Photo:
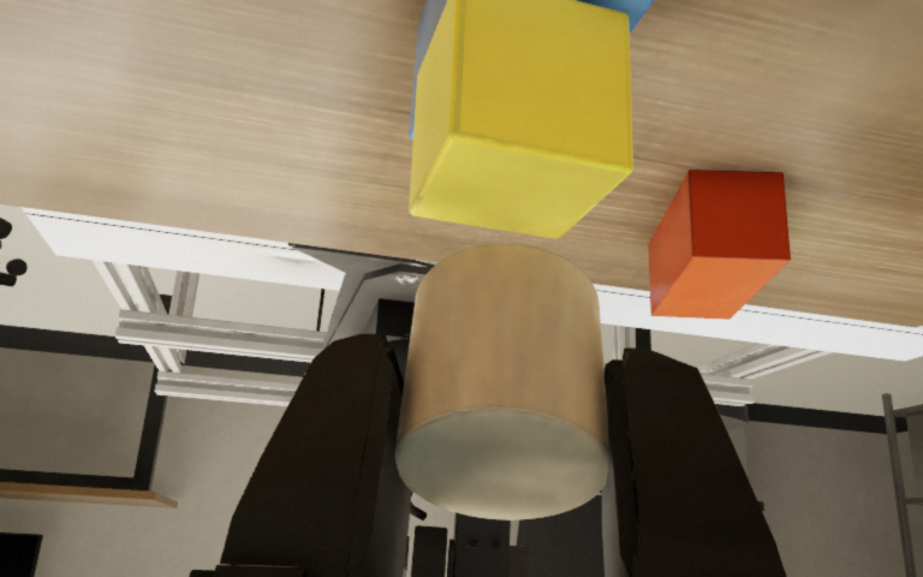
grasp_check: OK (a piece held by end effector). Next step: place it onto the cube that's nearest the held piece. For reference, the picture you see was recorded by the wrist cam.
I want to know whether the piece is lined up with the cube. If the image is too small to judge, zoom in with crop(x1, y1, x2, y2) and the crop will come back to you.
crop(270, 7, 840, 577)
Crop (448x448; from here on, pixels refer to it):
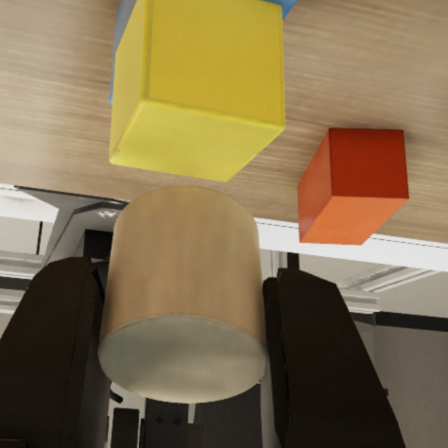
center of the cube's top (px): (190, 148)
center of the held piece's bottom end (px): (185, 236)
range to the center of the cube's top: 12.4 cm
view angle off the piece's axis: 48°
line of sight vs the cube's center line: 64°
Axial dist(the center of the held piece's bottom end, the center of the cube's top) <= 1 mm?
no
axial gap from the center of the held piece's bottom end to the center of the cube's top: 17 mm
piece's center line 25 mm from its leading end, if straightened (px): (181, 358)
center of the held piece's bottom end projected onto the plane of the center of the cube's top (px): (187, 161)
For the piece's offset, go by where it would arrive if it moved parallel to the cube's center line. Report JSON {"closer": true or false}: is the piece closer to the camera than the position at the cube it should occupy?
{"closer": false}
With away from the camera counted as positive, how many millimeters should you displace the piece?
-7 mm
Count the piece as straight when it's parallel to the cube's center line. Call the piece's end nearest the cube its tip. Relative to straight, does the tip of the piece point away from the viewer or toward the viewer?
away
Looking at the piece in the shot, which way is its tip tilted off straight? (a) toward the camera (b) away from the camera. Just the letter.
b
